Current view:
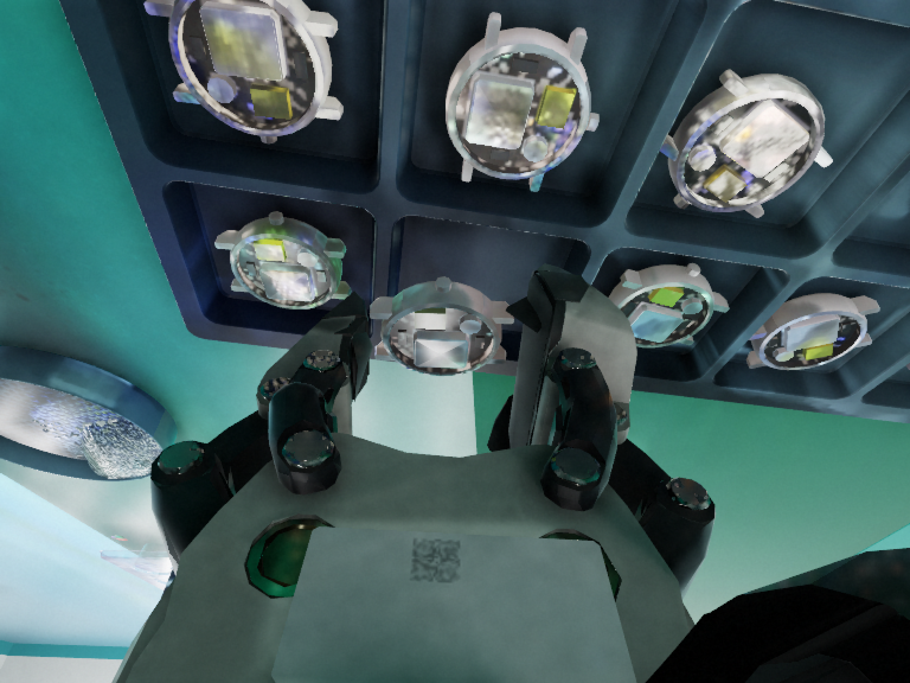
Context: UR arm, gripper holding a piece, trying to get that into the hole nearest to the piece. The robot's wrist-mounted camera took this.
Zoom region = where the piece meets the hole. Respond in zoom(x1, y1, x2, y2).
zoom(220, 10, 670, 460)
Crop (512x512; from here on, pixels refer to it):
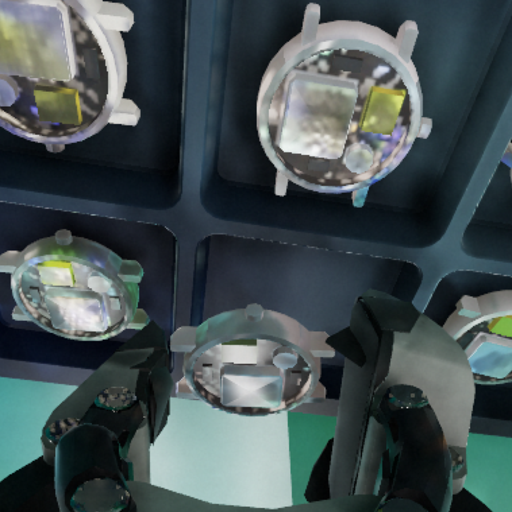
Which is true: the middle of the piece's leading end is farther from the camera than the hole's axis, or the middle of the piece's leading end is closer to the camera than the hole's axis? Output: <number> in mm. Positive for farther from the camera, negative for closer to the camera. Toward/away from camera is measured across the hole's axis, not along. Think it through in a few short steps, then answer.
Leading end at [252, 351], hole at [293, 329]
Gap along the axis ≈ 16.0 mm
Pushed straight in, it lands at [255, 311]
Its miss has a component of 17.1 px closer to the camera
Scale that way ≈ 2.34 px/mm
Offset = 17.1 / 2.34 = 7.3 mm
Answer: -7.3
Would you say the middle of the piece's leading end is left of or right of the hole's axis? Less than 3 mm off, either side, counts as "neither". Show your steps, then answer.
Leading end at [252, 351], hole at [293, 329]
Gap along the axis ≈ 16.0 mm
Pushed straight in, it lands at [255, 311]
Its miss has a component of 38.4 px left
Scale that way ≈ 3.33 px/mm
Offset = 38.4 / 3.33 = 11.5 mm
Answer: Left
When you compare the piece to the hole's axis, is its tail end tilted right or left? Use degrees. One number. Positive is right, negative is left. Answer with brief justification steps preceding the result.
Leading end at [252, 351]
10 mm back along its center line: [251, 379]
If it were straight, that would be at [250, 379]
The difference has a component of 0.9 px right
At about 3.74 px/mm, that's 0.9 / 3.74 = 0.2 mm
Its tail end leans asin(0.2 / 10) = 1° that way, so its leading end points left
Answer: 1
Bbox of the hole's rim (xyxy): [187, 231, 428, 402]
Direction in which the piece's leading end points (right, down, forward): [0.01, -0.78, 0.63]
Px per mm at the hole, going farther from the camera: 2.3
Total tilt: 1°
